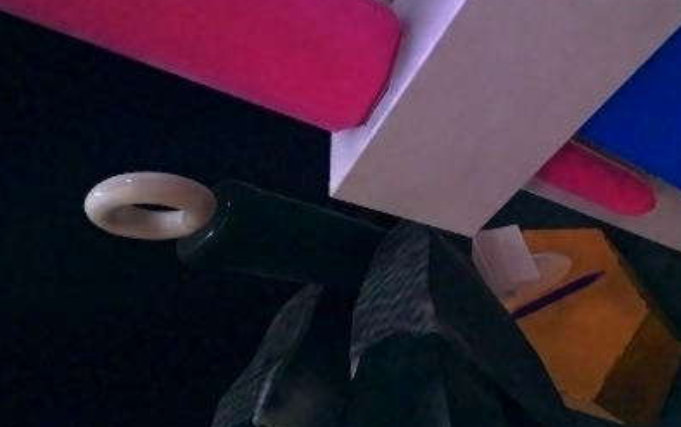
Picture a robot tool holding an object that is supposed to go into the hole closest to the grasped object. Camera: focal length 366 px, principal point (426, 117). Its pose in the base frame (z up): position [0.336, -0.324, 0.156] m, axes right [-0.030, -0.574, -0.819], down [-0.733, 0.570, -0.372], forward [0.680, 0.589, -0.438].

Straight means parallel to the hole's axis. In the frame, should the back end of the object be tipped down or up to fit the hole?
up

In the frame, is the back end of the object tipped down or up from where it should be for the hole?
down

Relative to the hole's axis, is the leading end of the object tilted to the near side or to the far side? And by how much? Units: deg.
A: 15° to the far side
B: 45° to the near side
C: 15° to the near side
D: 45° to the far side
A

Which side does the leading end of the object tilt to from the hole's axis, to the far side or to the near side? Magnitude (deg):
15° to the far side
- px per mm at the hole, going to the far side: 2.7

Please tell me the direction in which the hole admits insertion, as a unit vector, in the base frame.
[-0.17, 0.27, -0.95]
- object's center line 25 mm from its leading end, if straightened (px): (489, 263)
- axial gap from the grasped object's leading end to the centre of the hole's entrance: 13.8 mm
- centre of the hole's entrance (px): (551, 298)

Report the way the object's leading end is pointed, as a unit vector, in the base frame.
[0.13, 0.31, -0.94]

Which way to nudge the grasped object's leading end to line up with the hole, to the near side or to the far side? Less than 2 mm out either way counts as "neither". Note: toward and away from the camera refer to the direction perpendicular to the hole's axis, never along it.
far side

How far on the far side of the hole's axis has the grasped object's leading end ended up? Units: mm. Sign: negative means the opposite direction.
-3.1
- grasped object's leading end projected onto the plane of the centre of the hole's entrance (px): (550, 313)
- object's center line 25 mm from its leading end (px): (496, 289)
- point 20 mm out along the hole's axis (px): (522, 273)
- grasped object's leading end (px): (531, 297)
